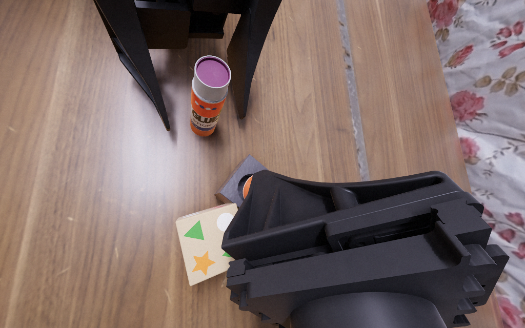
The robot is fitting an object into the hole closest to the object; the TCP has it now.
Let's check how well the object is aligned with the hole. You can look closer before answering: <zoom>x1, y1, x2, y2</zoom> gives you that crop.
<zoom>200, 150, 300, 250</zoom>
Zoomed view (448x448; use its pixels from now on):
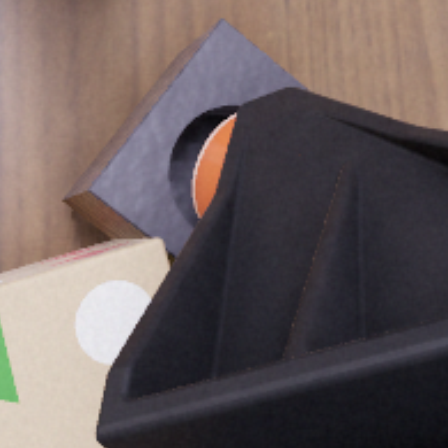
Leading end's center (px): (247,174)
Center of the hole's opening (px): (235,173)
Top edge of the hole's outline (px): (219,106)
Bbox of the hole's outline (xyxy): [168, 105, 299, 242]
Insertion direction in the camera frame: [-0.35, 0.19, 0.92]
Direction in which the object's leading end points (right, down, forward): [-0.64, -0.17, 0.75]
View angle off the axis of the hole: 18.3°
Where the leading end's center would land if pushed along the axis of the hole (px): (235,177)

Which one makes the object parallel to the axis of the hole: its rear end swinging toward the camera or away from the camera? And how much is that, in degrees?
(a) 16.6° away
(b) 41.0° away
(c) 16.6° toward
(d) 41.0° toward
c

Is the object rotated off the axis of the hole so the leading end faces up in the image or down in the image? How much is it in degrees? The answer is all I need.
Up, 23.9°

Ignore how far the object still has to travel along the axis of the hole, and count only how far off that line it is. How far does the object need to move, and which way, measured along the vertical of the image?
0.8 mm toward the top

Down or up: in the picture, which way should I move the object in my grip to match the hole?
up
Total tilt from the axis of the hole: 28.8°
